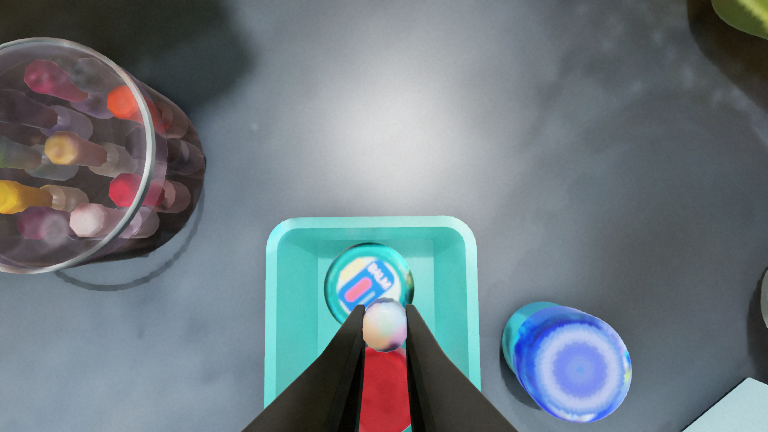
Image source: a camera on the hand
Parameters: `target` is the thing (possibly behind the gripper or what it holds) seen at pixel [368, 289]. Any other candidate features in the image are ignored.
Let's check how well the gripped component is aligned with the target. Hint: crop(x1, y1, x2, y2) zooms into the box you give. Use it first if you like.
crop(260, 180, 510, 430)
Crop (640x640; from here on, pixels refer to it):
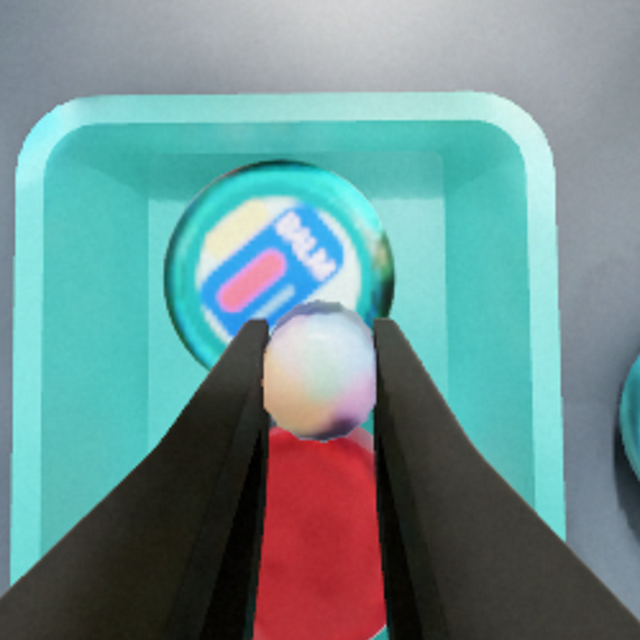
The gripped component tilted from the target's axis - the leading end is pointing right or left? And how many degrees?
Right, 1°
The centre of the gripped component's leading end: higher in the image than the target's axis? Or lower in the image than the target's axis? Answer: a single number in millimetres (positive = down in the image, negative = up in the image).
11.1
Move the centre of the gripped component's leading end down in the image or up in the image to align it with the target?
Up
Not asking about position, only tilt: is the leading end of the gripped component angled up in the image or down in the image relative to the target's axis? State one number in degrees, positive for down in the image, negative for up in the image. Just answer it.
-1
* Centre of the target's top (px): (277, 280)
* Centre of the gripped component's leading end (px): (321, 355)
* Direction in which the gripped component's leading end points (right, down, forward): [0.03, 0.04, 1.00]
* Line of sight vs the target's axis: 12°
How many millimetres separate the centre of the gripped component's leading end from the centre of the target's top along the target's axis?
Can't tell exactly from nearly end-on: probably 0 to 5 mm. A side view would help.
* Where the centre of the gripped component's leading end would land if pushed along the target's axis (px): (321, 354)
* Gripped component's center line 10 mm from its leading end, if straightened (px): (320, 377)
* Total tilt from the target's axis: 1°
